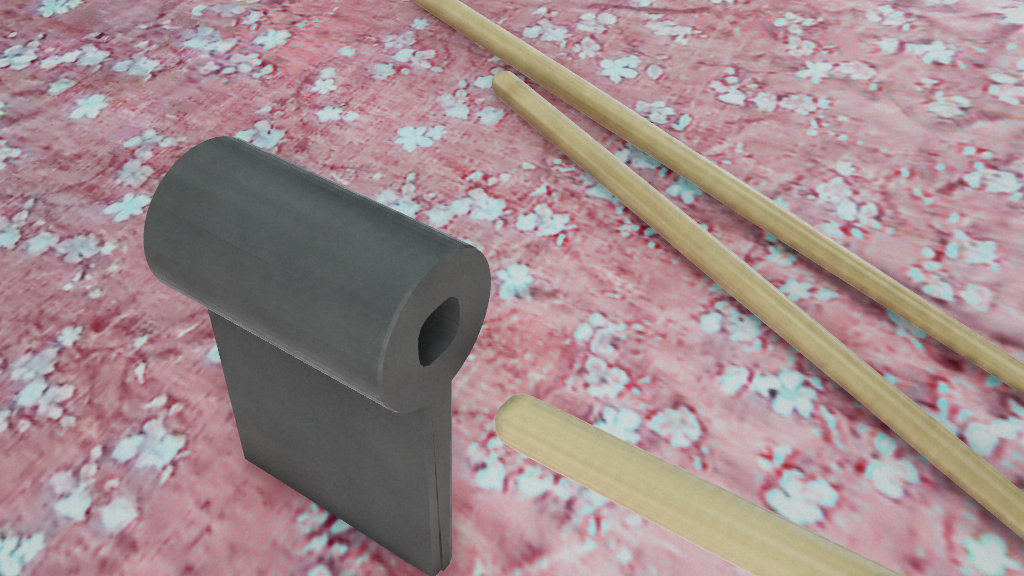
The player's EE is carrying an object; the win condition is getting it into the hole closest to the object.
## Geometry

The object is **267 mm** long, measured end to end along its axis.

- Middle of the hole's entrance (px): (439, 331)
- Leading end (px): (503, 412)
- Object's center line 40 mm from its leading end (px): (764, 544)
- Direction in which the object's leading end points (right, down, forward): [-0.78, -0.33, 0.53]
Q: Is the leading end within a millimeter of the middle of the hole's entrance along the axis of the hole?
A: No
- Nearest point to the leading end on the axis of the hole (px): (532, 378)
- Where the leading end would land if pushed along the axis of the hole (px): (409, 363)
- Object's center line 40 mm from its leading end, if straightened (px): (769, 554)
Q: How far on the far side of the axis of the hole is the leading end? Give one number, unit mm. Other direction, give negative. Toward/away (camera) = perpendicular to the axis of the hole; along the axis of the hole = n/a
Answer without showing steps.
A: -3.9
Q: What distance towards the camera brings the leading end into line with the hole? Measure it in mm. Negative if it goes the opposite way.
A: -3.9
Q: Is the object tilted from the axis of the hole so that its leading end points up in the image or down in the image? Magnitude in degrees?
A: Down, 1°
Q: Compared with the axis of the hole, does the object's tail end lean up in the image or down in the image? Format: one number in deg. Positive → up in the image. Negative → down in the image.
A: 1
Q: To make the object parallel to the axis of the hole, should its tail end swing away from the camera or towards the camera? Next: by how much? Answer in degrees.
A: Away, 8°
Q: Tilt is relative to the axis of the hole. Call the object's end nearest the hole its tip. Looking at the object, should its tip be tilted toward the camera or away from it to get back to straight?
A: toward
